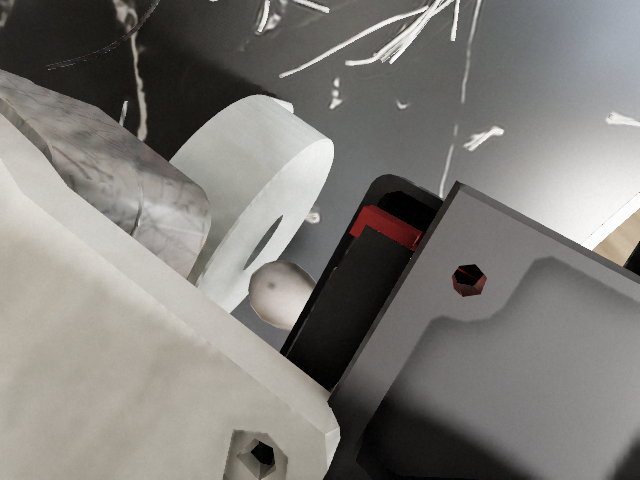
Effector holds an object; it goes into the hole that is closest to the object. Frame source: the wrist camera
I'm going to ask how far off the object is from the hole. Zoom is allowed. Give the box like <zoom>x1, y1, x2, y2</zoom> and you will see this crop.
<zoom>110, 160, 310, 360</zoom>
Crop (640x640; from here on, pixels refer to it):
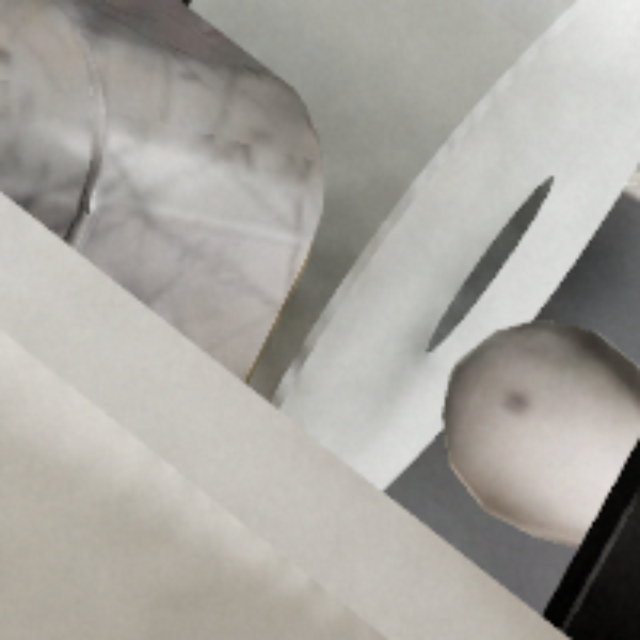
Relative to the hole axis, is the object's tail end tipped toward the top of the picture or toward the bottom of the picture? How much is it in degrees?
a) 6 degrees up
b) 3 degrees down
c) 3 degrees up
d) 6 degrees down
c
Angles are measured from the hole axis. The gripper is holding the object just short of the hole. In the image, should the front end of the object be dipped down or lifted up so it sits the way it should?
up
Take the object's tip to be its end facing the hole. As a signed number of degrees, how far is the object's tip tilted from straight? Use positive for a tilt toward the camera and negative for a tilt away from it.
-11°
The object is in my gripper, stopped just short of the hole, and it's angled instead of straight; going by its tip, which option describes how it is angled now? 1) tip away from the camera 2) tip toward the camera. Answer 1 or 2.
1
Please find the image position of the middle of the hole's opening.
(490, 264)
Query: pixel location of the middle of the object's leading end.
(459, 368)
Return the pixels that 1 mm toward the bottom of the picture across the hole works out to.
11.7
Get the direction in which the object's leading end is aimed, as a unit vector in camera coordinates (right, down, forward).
[-0.80, -0.50, 0.32]
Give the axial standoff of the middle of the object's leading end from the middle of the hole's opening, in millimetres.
3.4
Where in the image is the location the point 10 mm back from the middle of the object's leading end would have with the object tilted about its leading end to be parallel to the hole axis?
(552, 438)
